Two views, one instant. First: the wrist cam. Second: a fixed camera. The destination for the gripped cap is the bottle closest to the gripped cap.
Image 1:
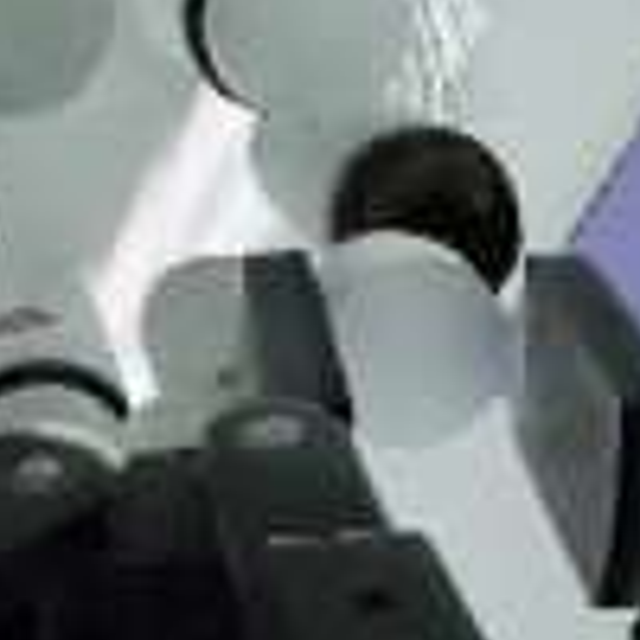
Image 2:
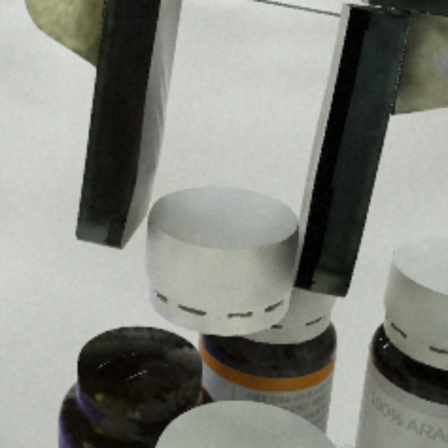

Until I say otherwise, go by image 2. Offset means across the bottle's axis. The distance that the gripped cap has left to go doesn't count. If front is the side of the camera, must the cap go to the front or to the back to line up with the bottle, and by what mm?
To the front, 5.8 mm.
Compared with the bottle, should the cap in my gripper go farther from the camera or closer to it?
It should go closer to the camera.
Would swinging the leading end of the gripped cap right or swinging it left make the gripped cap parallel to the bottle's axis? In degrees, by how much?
0°
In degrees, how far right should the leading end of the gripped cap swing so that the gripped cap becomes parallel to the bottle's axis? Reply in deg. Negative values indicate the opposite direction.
0
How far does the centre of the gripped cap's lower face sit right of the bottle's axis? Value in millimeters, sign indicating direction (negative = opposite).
10.9
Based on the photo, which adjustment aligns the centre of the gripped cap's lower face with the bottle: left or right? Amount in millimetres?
Left, 10.9 mm
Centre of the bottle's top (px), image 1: (448,239)
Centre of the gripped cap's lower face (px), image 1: (381,322)
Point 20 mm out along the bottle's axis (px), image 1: (503,278)
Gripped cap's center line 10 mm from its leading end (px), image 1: (405,347)
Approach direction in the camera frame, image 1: [-0.12, -0.09, 0.99]
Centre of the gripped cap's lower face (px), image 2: (218,297)
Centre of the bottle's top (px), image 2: (140,360)
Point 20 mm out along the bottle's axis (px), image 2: (143,238)
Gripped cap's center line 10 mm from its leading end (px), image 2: (221,236)
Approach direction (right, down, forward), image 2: [-0.02, 0.93, 0.37]
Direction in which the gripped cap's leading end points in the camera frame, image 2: [-0.02, 0.93, 0.36]
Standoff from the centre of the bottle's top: 8.0 mm
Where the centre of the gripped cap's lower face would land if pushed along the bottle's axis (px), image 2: (214,342)
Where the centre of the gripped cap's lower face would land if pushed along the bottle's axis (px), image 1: (364,305)
